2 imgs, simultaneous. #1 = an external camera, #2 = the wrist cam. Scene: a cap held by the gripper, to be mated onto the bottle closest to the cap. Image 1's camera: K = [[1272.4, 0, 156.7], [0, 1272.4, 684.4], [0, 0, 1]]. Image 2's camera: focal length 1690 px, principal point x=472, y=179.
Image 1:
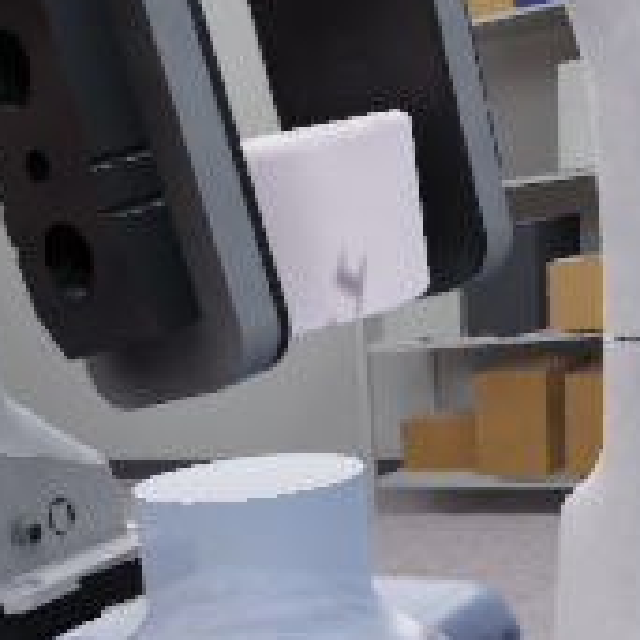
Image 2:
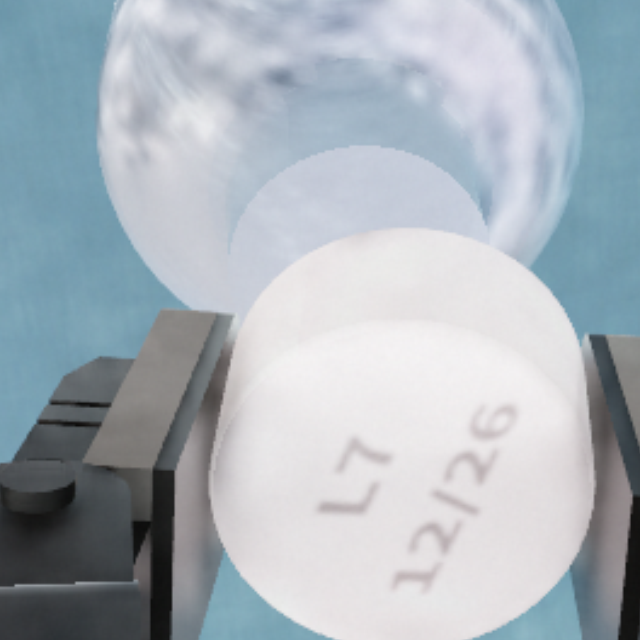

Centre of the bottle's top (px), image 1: x=248, y=476
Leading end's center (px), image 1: x=277, y=314
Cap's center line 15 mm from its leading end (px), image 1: x=253, y=166
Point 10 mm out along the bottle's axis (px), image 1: x=239, y=386
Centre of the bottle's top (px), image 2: x=361, y=268
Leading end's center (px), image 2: x=407, y=387
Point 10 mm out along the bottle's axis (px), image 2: x=368, y=316
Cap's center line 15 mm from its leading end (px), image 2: x=404, y=479
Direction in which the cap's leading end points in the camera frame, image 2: [-0.02, -0.39, 0.92]
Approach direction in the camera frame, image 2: [-0.13, -0.40, 0.91]
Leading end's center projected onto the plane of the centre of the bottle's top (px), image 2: x=392, y=301
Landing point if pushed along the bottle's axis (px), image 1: x=291, y=471

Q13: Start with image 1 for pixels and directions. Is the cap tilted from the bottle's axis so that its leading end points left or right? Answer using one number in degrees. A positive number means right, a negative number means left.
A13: 4

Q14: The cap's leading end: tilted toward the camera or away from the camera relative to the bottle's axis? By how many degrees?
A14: Away, 5 deg

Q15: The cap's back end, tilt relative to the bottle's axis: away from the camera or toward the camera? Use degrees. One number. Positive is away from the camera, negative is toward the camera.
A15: -5
